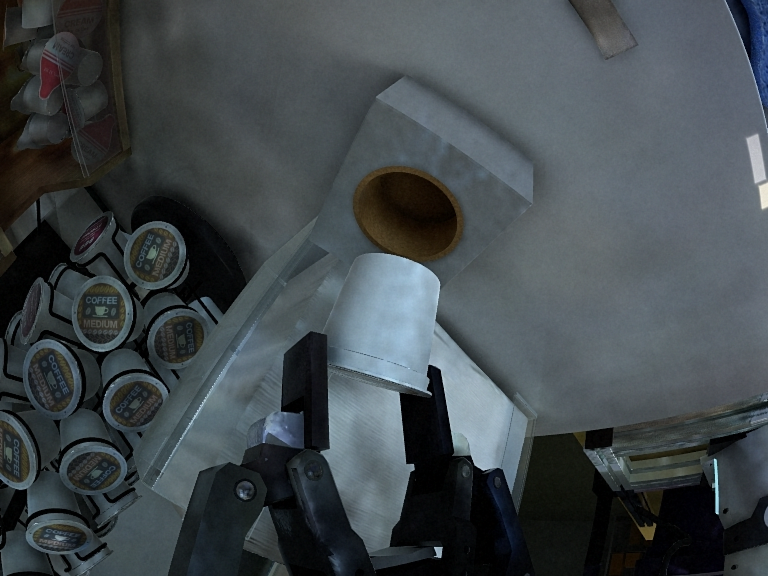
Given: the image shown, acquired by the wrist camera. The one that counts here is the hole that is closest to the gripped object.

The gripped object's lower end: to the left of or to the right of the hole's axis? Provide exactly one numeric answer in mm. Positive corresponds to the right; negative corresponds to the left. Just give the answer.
6.9
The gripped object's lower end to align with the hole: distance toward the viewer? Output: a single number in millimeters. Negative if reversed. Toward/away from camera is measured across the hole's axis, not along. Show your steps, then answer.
Leading end at (396, 273), hole at (406, 217)
Gap along the axis ≈ 17.9 mm
Pushed straight in, it lands at (409, 246)
Its miss has a component of 24.2 px away from the viewer
Scale that way ≈ 1.74 px/mm
Offset = 24.2 / 1.74 = 13.9 mm
So: 13.9
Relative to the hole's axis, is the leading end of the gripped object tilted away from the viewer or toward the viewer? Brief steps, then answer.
If it were straight, the gripped object would be seen about 48° from end-on
It's seen about 69° from end-on
Its rear end leans 69 - 48 = 21° away from the viewer, so its leading end points toward the viewer
So: Toward
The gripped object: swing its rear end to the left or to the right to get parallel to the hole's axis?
Left
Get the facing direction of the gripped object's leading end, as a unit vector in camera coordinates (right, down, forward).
[0.27, -0.91, 0.32]
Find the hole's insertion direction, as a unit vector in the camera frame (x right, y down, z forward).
[0.34, -0.70, 0.63]
